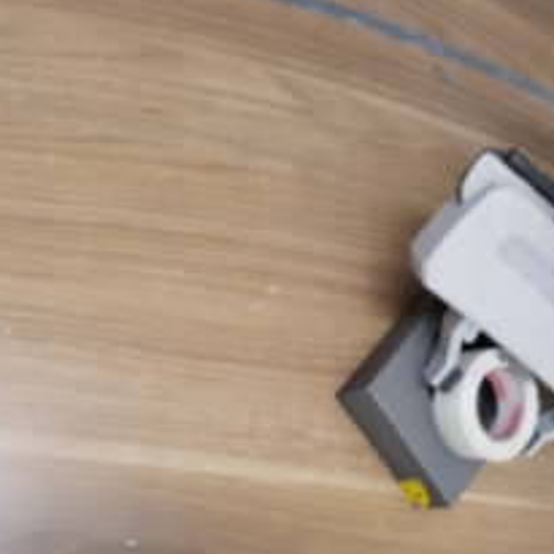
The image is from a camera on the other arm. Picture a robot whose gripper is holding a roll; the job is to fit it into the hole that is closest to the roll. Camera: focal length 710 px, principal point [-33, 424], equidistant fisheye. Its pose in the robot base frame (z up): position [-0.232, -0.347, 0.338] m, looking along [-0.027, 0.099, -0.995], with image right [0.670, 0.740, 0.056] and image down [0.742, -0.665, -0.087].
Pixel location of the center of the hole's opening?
[464, 375]
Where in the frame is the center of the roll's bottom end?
[473, 405]
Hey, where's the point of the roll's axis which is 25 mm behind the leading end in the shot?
[497, 405]
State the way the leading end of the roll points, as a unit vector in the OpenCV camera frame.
[0.02, -0.02, 1.00]
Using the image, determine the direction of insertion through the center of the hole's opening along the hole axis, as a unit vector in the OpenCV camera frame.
[-0.06, 0.09, 0.99]
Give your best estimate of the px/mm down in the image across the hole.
1.6
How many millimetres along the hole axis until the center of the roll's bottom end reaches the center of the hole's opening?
Can't tell exactly at this size: roughly 0 to 11 mm. A closer look would help.
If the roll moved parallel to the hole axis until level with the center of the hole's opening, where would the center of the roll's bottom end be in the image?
[468, 406]
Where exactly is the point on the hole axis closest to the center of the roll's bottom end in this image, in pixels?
[468, 374]
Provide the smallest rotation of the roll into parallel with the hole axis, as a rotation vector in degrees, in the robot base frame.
[-7, -1, 0]
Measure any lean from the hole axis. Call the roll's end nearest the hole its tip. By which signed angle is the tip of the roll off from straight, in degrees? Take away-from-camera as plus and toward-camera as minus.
+5°
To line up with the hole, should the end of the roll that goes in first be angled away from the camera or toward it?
toward
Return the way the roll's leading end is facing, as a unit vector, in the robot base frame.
[-0.02, 0.13, -0.99]
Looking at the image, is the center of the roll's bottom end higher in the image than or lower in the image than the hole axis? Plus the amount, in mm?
Lower, 19.3 mm
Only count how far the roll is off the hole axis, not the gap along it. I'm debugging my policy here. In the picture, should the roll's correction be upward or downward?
Upward
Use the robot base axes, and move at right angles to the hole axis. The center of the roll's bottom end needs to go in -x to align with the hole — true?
Yes
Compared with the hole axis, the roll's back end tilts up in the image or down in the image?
Down
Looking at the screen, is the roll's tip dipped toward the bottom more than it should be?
No
